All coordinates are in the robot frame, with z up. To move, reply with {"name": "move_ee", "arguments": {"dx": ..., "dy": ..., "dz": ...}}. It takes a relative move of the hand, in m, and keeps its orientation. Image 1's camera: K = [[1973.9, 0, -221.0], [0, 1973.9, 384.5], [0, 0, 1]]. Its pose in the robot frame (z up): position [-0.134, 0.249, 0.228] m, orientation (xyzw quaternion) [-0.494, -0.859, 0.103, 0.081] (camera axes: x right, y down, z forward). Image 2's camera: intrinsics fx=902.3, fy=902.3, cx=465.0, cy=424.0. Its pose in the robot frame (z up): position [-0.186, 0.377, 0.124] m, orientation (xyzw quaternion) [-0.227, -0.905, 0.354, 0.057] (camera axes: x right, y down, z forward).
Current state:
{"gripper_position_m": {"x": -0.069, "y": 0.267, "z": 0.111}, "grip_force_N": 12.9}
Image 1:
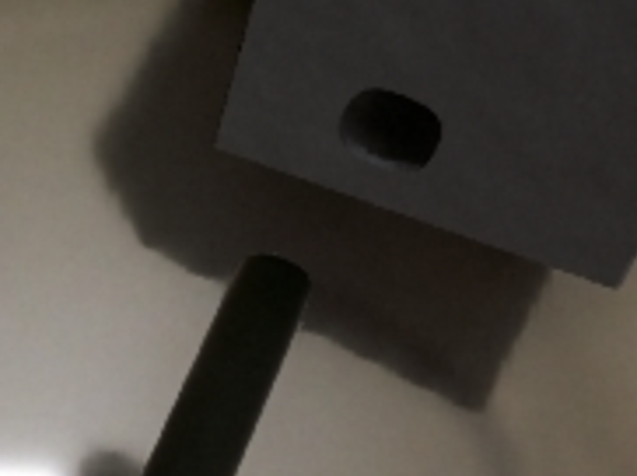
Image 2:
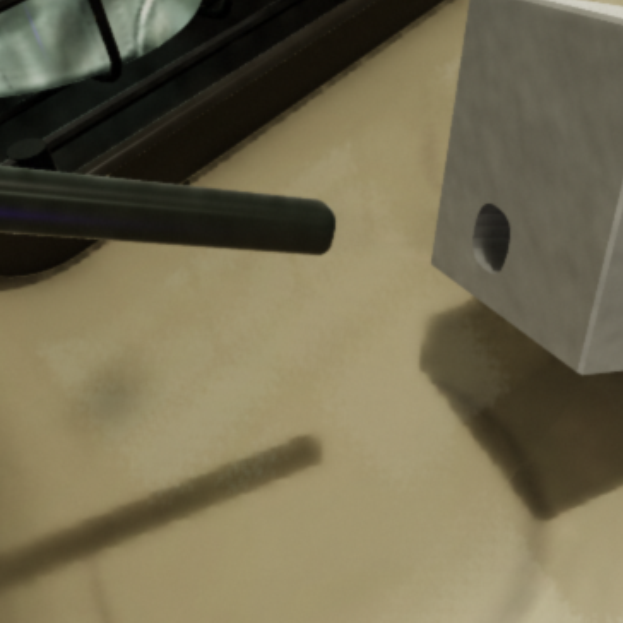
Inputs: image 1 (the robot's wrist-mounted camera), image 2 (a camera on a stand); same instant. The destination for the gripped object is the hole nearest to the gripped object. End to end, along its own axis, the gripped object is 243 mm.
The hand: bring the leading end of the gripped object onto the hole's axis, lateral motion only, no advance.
{"name": "move_ee", "arguments": {"dx": 0.000, "dy": 0.004, "dz": 0.000}}

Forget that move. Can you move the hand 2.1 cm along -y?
{"name": "move_ee", "arguments": {"dx": 0.000, "dy": -0.021, "dz": 0.000}}

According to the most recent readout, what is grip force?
12.9 N
